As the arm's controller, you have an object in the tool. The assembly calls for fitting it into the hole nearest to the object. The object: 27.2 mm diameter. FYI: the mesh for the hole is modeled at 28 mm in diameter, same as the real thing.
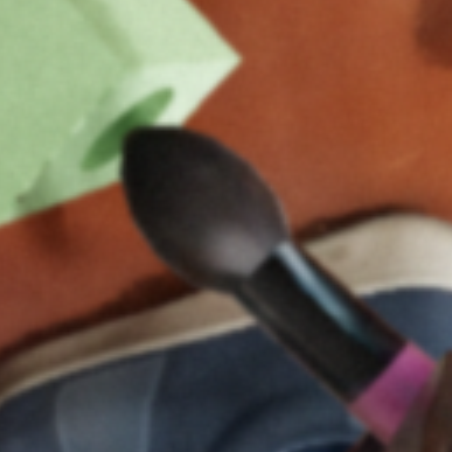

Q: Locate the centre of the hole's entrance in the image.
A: (127, 130)
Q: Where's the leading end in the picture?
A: (131, 135)
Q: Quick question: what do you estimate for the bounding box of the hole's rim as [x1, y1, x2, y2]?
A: [80, 88, 174, 171]
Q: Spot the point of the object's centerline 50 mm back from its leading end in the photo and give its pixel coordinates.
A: (302, 305)
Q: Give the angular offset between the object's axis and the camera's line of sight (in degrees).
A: 68.1°
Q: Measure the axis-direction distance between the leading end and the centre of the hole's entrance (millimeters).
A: 4 mm
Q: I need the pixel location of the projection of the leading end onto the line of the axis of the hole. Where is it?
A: (139, 143)
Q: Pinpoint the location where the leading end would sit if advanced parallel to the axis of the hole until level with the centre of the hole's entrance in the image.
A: (120, 121)
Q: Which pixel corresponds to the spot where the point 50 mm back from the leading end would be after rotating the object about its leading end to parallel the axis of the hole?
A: (294, 312)
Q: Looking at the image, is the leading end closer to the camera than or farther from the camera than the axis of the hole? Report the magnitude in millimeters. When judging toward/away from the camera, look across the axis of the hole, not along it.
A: Can't tell exactly from this view: somewhere between 14 mm closer and 0 mm. I'd look again from closer, or from another side.
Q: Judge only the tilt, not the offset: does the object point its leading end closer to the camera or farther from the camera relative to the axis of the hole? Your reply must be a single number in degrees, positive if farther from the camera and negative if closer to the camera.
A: +8.4
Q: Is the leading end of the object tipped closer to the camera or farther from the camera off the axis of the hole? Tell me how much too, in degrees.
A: Farther, 8.4°
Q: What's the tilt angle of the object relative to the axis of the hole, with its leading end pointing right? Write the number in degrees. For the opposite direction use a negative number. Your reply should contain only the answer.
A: -2.4
